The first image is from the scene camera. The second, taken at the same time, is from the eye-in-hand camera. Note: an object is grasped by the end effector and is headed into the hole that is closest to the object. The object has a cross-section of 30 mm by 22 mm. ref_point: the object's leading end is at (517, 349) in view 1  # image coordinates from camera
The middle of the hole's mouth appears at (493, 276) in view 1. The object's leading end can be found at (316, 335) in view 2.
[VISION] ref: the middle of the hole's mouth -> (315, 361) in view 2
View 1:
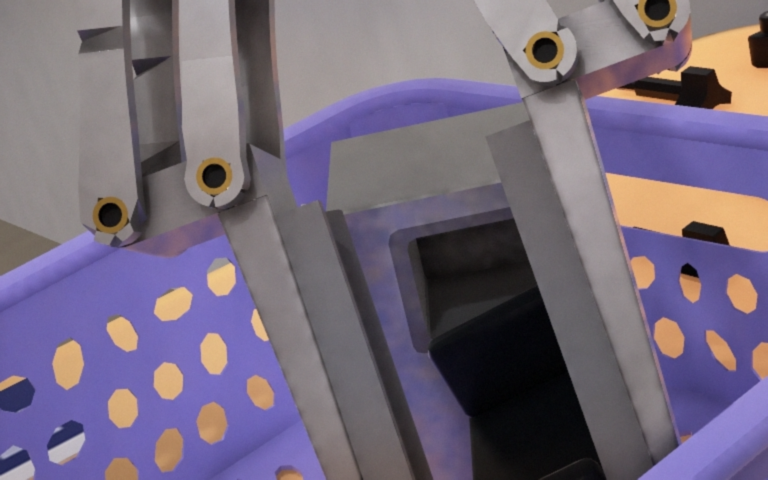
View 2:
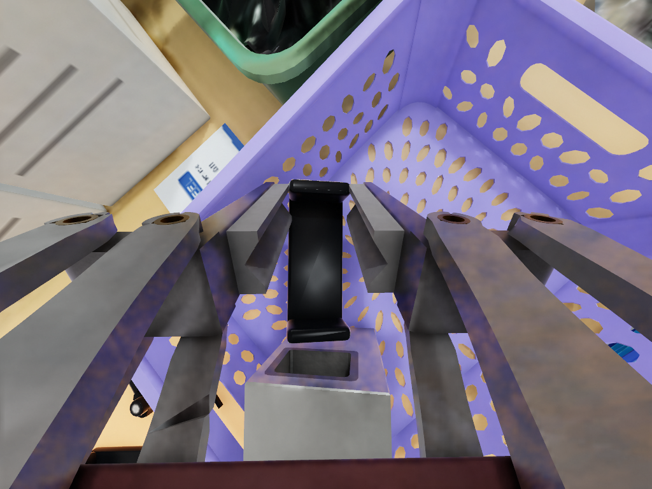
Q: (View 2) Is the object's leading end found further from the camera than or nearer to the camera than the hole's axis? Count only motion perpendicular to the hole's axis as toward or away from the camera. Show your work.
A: View 2: leading end at (316, 335), hole at (315, 361)
View 1: leading end at (517, 349), hole at (493, 276)
Let g be the gap along the axis, d the offset away from view 2's camera, and s the offset to the right in view 2
s ≈ 0.6 mm
In view 2 it looks 11.8 mm out along the axis: 0.91 g + 0.41 d = 11.8
In view 1 it looks 14.8 mm out along the axis: 0.42 g + 0.88 d + 0.23 s = 14.8
Solving: g = 7.0 mm, d = 13.3 mm
Final answer: further

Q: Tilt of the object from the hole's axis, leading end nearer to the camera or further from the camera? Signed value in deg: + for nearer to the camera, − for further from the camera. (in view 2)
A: -1

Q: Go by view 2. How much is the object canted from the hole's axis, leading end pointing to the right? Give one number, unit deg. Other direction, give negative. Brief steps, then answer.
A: Leading end at (316, 335)
50 mm back along its center line: (317, 236)
If it were straight, that would be at (316, 236)
The difference has a component of 1.1 px to the right
At about 1.93 px/mm, that's 1.1 / 1.93 = 0.6 mm
Its back end leans asin(0.6 / 50) = 1° that way, so its leading end points to the left
Final answer: -1

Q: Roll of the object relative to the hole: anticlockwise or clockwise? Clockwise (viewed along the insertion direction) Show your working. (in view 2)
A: Across its leading end, its midline runs from (286, 336) to (345, 333)
Matched to the hole, that would run from (288, 333) to (346, 336)
So it's rolled about 17° anticlockwise
Final answer: anticlockwise

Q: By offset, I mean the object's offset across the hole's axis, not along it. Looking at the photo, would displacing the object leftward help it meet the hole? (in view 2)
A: Yes

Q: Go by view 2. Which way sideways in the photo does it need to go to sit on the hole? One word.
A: left

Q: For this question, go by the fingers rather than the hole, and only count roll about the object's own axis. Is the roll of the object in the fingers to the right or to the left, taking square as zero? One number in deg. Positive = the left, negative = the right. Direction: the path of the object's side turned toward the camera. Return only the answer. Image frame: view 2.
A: -8

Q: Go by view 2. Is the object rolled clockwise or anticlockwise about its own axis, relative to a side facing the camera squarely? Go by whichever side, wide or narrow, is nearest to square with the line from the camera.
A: anticlockwise
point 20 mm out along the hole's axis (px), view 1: (499, 320)
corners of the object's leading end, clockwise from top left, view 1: (424, 339), (558, 270), (610, 358), (477, 424)
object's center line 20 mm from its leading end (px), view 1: (523, 396)
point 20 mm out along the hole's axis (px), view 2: (315, 315)
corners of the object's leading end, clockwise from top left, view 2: (287, 329), (340, 326), (351, 341), (286, 345)
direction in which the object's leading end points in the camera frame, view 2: [-0.01, 1.00, -0.05]
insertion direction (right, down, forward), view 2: [0.01, 1.00, -0.07]
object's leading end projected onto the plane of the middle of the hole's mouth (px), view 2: (316, 349)
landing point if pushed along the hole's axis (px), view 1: (515, 333)
